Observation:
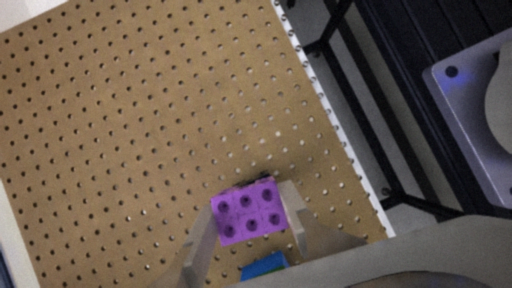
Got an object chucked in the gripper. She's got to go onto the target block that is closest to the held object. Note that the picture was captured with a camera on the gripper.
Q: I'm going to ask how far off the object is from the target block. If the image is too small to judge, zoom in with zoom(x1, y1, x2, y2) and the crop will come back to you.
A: zoom(200, 150, 300, 250)
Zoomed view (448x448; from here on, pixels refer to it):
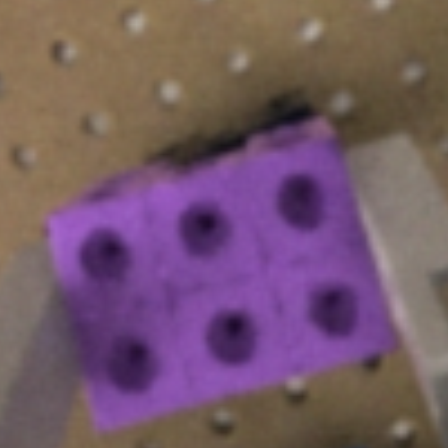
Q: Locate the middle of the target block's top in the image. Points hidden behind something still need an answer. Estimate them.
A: [245, 215]
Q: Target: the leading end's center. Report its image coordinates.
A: [231, 230]
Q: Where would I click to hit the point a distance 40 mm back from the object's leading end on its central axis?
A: [218, 282]
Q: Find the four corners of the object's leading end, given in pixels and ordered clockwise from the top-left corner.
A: [95, 180], [324, 115], [372, 281], [136, 347]
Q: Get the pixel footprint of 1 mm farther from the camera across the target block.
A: 3.8
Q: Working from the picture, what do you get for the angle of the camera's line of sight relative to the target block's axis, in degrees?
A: 17 deg
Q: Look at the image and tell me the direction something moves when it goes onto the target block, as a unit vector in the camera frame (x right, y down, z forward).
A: [0.05, 0.03, 1.00]
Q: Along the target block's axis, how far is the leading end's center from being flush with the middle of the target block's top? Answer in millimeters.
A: Unclear from this far: roughly 0 to 19 mm. A closer look would help.
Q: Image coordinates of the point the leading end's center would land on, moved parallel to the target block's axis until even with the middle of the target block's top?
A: [235, 214]
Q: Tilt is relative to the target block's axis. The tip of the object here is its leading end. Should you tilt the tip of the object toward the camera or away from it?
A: toward
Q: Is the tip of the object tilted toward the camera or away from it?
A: away
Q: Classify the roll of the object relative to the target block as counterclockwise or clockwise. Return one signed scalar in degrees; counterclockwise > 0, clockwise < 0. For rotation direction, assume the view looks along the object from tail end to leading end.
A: -10
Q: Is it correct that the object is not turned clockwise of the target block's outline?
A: No
